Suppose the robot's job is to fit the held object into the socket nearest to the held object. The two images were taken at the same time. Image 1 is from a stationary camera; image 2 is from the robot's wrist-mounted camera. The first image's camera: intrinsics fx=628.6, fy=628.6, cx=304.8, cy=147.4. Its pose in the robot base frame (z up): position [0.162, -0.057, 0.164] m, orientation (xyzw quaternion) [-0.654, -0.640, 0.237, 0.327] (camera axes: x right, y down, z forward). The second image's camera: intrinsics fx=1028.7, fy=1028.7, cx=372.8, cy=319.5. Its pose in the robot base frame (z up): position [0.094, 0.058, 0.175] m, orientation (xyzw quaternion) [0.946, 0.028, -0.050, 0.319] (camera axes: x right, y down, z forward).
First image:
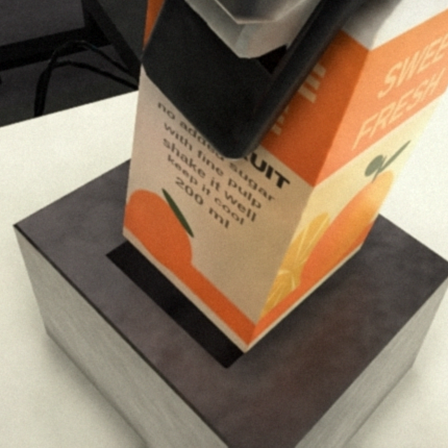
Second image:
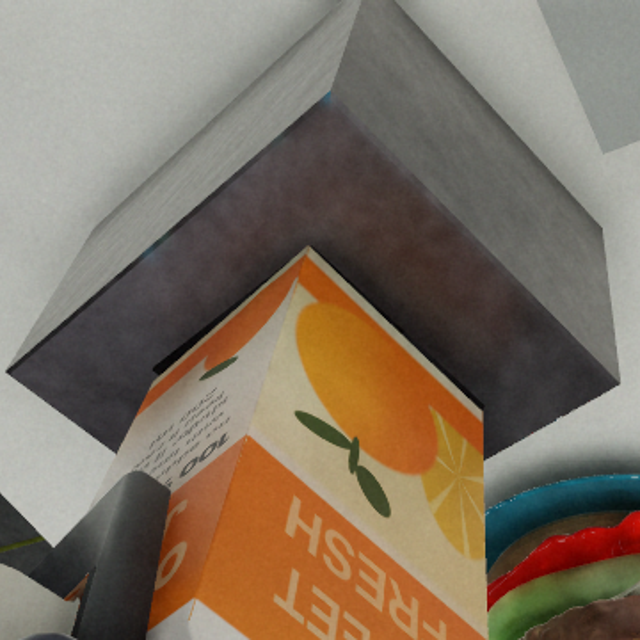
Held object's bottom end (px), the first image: (246, 242)
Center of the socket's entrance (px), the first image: (232, 254)
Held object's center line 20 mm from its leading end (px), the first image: (265, 182)
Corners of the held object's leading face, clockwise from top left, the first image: (122, 233), (248, 157), (359, 249), (244, 354)
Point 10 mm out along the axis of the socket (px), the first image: (233, 226)
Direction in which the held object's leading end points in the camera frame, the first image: [-0.25, 0.70, 0.67]
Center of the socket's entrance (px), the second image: (316, 387)
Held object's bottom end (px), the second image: (316, 397)
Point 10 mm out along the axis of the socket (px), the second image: (307, 429)
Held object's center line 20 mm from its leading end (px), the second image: (297, 473)
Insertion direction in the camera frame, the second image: [0.11, -0.60, 0.79]
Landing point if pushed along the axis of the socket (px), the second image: (321, 374)
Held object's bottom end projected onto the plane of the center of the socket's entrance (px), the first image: (245, 257)
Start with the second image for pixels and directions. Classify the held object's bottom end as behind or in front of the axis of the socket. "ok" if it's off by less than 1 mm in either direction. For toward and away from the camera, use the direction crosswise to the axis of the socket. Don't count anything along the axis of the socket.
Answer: In front
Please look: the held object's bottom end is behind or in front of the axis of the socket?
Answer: In front
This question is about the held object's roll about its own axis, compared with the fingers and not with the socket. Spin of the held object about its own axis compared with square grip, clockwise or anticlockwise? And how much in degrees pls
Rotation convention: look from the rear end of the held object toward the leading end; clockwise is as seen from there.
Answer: Clockwise, 3°
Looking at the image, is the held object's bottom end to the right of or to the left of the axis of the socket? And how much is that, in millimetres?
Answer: Right, 0.2 mm
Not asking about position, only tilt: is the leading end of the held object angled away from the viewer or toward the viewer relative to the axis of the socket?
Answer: Away
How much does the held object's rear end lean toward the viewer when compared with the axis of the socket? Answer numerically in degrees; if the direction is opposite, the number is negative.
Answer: 8
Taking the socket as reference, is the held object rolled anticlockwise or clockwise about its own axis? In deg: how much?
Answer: Anticlockwise, 1°
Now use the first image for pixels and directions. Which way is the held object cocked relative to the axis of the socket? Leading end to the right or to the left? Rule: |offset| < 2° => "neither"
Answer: Left
